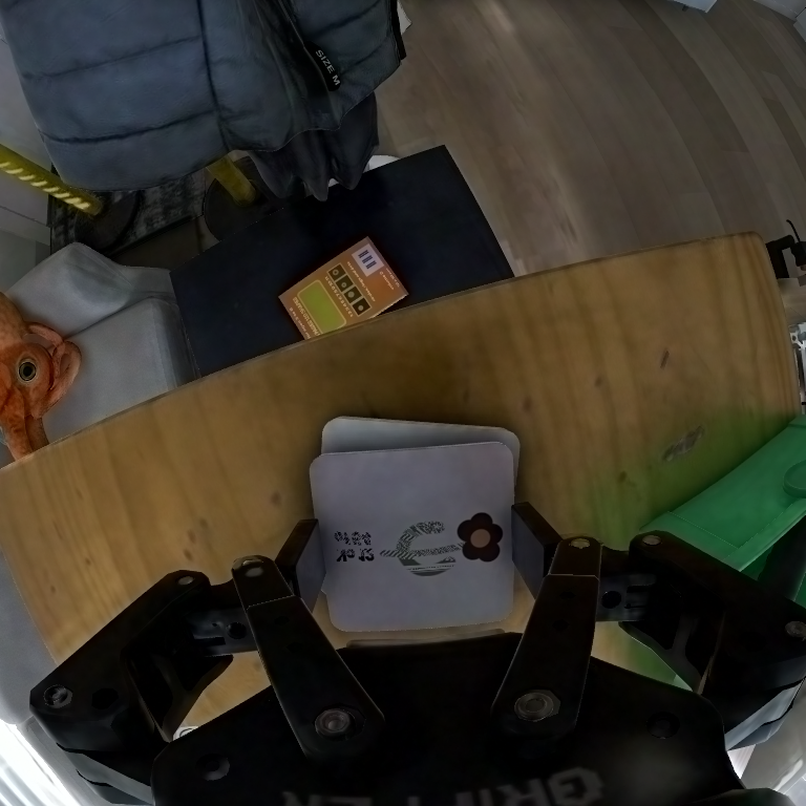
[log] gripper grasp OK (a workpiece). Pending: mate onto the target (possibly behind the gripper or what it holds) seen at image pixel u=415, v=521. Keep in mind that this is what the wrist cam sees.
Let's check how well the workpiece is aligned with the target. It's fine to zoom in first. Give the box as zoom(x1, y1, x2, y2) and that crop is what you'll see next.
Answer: zoom(230, 350, 640, 760)
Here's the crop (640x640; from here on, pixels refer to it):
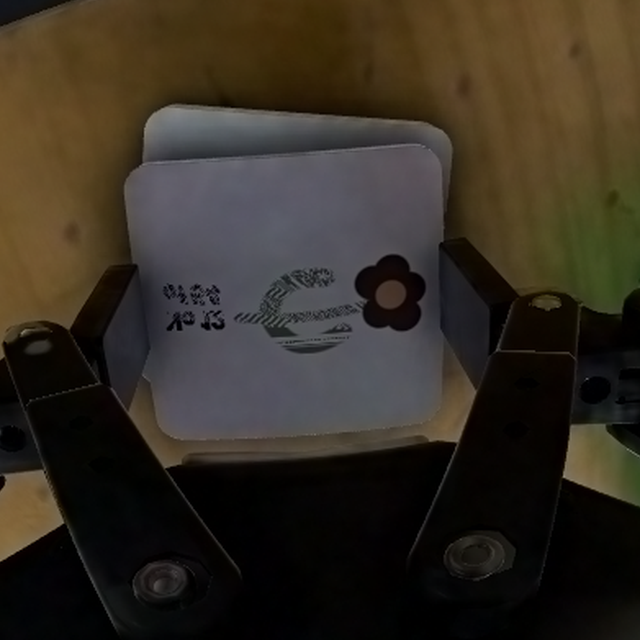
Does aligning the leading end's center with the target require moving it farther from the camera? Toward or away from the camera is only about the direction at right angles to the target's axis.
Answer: no
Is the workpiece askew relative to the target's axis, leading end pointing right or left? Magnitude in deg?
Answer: left, 1 deg
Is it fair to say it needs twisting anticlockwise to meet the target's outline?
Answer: No
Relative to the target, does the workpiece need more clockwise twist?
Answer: Yes.
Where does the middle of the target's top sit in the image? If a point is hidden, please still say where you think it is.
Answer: (290, 268)
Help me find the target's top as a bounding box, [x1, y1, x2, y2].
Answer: [135, 101, 459, 404]
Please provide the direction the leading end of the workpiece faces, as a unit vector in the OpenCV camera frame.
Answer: [0.01, -0.05, 1.00]
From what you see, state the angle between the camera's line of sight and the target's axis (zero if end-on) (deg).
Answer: 20 deg
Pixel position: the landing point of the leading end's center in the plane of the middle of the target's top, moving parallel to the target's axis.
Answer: (291, 298)
